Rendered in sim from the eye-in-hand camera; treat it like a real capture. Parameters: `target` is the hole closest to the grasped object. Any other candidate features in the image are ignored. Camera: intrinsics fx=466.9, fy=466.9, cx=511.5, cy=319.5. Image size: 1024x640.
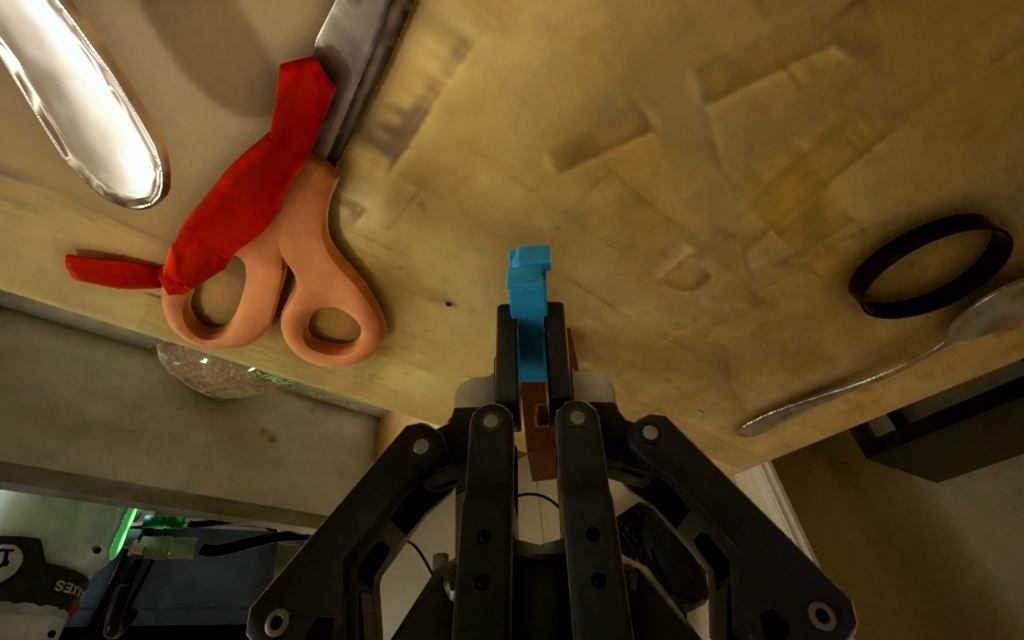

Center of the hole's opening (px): [551, 414]
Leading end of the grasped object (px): [534, 373]
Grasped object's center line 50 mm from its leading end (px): [526, 276]
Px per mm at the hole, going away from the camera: 2.1
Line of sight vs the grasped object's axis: 35.8°
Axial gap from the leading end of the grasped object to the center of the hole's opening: 27.6 mm
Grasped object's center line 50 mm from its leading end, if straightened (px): [522, 280]
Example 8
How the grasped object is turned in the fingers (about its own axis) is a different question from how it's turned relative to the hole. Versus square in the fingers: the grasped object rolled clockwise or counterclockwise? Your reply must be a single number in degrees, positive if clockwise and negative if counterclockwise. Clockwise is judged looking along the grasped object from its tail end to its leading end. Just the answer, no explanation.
1.2
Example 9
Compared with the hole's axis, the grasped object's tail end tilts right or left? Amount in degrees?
Right, 1.5°
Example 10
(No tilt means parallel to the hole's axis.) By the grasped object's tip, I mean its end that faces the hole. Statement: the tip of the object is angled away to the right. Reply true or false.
false
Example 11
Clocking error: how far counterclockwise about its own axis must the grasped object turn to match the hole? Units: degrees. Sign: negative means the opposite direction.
5.6
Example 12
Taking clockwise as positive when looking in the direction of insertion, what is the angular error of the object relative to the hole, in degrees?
5.6°
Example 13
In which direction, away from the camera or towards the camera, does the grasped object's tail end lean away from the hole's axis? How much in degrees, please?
Away, 1.5°
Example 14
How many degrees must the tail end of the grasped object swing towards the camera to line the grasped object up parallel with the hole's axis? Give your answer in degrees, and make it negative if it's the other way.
1.5
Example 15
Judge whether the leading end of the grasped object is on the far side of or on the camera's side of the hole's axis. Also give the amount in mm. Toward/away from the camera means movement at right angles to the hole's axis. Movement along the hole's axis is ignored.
Far side, 2.7 mm
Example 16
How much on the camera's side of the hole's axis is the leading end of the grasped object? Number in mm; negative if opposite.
-2.7
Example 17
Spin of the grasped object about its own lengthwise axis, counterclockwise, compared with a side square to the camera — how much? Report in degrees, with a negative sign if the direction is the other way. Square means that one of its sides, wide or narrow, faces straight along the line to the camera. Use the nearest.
-3.1
